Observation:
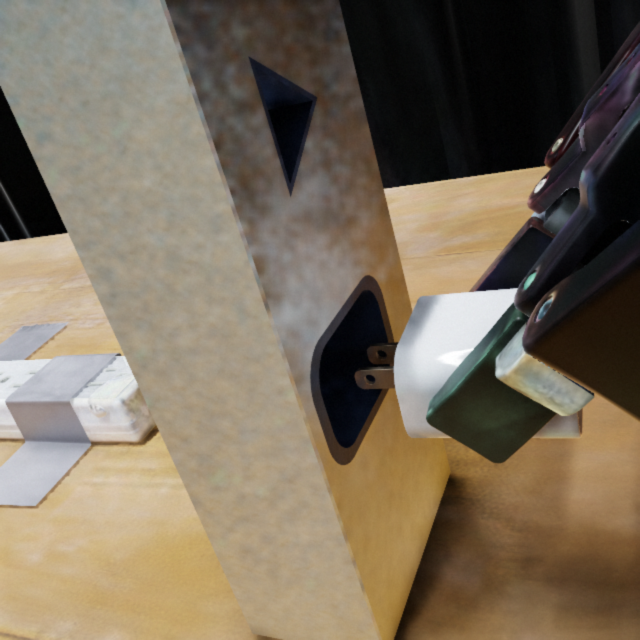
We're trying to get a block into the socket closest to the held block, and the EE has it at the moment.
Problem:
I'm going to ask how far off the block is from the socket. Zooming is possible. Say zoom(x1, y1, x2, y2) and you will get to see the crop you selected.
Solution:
zoom(240, 210, 580, 550)
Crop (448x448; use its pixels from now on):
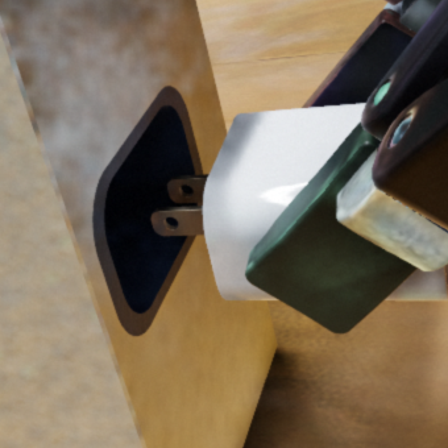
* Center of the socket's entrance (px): (156, 204)
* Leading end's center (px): (161, 205)
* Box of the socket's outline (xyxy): [105, 105, 197, 313]
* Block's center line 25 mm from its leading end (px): (276, 200)
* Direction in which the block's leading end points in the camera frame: [-0.91, 0.07, 0.40]
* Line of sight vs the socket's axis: 66 degrees
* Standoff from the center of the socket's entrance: 1.0 mm
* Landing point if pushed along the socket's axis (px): (156, 205)

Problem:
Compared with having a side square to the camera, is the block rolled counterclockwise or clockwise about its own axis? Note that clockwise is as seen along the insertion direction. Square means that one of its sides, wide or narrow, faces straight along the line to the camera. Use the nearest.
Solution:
Counterclockwise

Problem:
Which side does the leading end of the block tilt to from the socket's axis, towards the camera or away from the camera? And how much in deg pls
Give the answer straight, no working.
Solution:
Towards, 3 degrees

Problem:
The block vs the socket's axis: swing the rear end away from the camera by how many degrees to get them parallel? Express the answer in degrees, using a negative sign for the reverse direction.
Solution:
-3

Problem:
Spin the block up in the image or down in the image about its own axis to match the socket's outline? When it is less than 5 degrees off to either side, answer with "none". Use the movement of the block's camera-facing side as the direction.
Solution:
none

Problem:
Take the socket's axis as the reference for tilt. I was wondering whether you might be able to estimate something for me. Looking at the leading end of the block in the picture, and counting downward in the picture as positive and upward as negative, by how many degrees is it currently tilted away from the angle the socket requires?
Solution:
+2°

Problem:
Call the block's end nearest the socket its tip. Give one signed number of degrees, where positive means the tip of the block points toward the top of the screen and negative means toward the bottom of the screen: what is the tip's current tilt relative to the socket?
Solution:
-2
